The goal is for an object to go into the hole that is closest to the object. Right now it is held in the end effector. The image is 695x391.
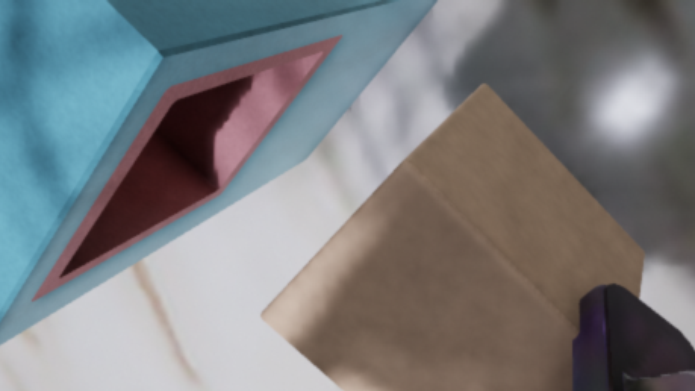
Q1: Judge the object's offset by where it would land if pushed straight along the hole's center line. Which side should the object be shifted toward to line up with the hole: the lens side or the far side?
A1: the far side

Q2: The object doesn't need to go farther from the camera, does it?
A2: Yes, it does.

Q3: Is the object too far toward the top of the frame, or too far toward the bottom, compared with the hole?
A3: Too far toward the top

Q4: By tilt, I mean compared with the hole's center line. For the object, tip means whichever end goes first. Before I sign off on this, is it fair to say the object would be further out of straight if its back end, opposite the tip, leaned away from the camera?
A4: Yes

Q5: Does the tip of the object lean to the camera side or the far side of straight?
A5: It leans to the camera side, by 2°.

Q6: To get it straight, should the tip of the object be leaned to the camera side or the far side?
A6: Lean it 2° to the far side.
